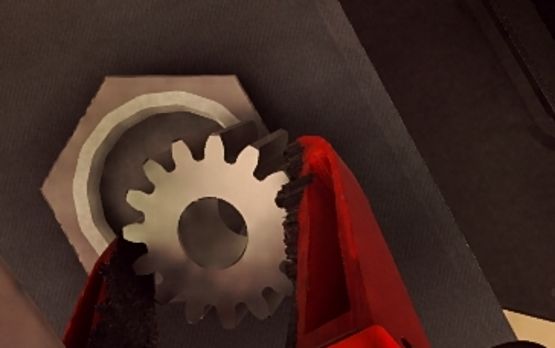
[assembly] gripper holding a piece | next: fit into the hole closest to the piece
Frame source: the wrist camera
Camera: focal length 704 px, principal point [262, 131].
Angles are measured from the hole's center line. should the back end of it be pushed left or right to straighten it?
right

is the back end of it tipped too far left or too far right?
left

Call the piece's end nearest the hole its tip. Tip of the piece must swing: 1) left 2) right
1

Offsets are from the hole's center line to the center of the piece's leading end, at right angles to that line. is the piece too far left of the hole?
no

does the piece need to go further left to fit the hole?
yes

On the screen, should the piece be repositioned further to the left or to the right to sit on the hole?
It should be repositioned further to the left.

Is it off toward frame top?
No

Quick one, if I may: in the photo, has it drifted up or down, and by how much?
Down, 4.6 mm

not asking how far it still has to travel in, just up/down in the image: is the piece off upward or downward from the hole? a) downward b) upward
a

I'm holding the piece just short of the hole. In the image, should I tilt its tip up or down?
Down

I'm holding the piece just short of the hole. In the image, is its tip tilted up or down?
Up
